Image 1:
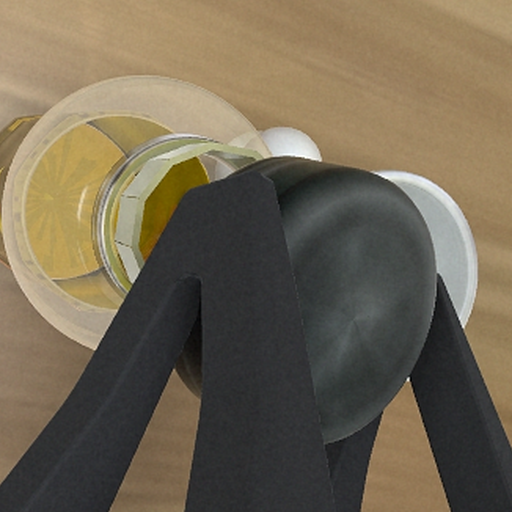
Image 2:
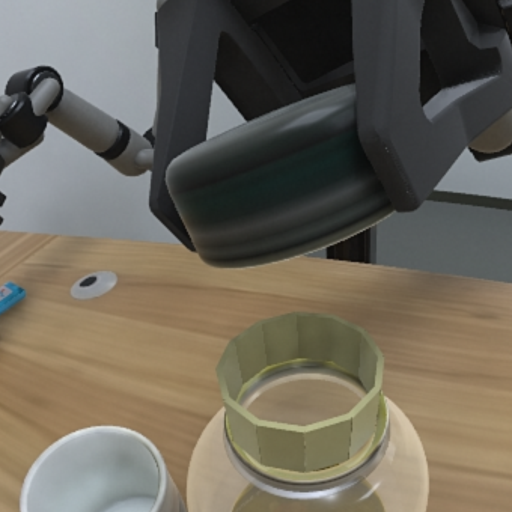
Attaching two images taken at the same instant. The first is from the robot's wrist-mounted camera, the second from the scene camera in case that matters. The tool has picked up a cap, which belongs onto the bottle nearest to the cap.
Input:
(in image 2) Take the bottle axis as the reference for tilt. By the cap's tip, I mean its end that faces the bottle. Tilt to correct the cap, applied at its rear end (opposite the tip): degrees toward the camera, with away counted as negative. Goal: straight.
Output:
8.5°
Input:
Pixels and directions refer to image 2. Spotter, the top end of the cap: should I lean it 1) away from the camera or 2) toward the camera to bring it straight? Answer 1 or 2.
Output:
2
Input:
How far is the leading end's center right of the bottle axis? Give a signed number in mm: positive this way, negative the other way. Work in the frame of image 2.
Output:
+3.4
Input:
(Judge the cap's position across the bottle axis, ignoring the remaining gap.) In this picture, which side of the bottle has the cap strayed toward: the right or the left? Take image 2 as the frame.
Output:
It has strayed toward the right.
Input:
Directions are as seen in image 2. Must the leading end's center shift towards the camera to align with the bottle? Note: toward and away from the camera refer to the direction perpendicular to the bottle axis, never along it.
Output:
Yes
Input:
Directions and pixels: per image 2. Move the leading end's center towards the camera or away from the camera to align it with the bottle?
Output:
Towards
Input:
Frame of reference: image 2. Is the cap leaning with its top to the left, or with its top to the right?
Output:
Top to the left
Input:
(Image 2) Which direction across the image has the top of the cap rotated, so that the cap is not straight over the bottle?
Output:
Left
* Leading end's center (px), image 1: [271, 288]
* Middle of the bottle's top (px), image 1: [220, 235]
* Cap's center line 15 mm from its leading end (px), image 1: [338, 313]
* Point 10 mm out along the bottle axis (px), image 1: [238, 239]
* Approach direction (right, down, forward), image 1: [-0.35, -0.14, 0.93]
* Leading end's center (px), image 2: [307, 210]
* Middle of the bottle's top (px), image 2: [300, 363]
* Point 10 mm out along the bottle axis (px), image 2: [298, 326]
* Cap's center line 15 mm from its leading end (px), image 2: [275, 132]
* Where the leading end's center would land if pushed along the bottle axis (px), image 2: [315, 344]
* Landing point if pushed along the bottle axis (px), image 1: [205, 265]
